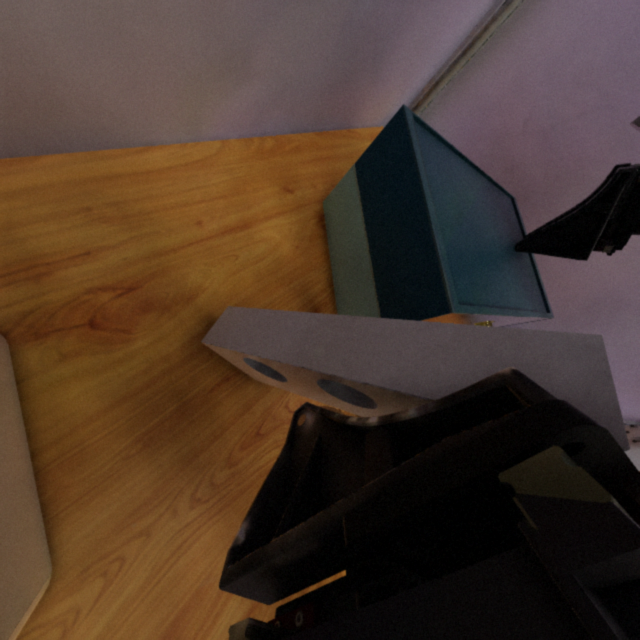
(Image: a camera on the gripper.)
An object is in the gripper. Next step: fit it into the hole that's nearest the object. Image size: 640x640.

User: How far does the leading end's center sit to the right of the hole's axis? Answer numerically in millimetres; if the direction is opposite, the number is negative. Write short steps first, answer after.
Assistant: Leading end at (339, 410), hole at (345, 394)
Gap along the axis ≈ 9.8 mm
Pushed straight in, it lands at (344, 395)
Its miss has a component of 0.8 px to the left
Scale that way ≈ 1.58 px/mm
Offset = 0.8 / 1.58 = 0.5 mm
So: -0.5
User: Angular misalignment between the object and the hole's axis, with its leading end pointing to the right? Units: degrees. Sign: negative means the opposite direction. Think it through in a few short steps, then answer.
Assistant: Leading end at (339, 410)
10 mm back along its center line: (331, 425)
If it were straight, that would be at (333, 426)
The difference has a component of 2.4 px to the left
At about 1.67 px/mm, that's 2.4 / 1.67 = 1.4 mm
Its back end leans asin(1.4 / 10) = 8° that way, so its leading end points to the right
So: 8
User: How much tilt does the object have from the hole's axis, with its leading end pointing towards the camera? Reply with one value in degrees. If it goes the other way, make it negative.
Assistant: 4
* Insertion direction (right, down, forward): [0.39, -0.79, 0.47]
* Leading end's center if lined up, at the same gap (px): (340, 409)
